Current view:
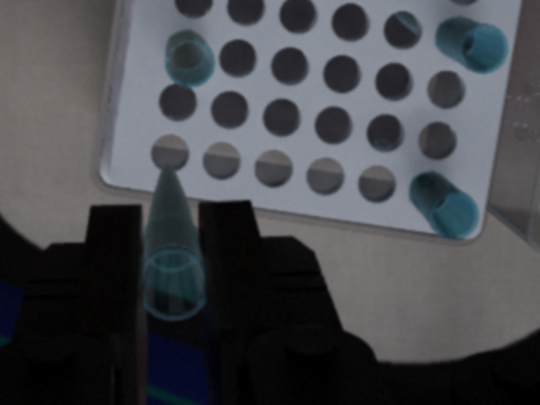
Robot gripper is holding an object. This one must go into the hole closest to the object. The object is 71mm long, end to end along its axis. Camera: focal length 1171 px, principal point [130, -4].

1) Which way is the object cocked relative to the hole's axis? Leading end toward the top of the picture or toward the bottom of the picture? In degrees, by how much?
Down, 1 degree
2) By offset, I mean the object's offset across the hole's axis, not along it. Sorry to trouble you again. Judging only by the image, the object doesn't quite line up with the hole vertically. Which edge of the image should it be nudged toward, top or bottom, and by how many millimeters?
Bottom, 1.7 mm
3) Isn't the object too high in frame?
Yes
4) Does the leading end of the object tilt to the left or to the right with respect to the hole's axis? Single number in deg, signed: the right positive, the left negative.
1
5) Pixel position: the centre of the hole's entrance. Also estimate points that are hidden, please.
[170, 152]
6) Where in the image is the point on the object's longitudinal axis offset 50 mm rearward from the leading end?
[171, 238]
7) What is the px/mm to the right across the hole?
5.0
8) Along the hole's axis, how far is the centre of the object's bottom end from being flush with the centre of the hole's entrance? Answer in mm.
Unclear from nearly end-on: probably 0 to 25 mm. A side view would help.
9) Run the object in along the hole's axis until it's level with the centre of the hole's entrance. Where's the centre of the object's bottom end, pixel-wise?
[165, 144]
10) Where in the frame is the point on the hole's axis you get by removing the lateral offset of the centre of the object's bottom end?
[173, 176]
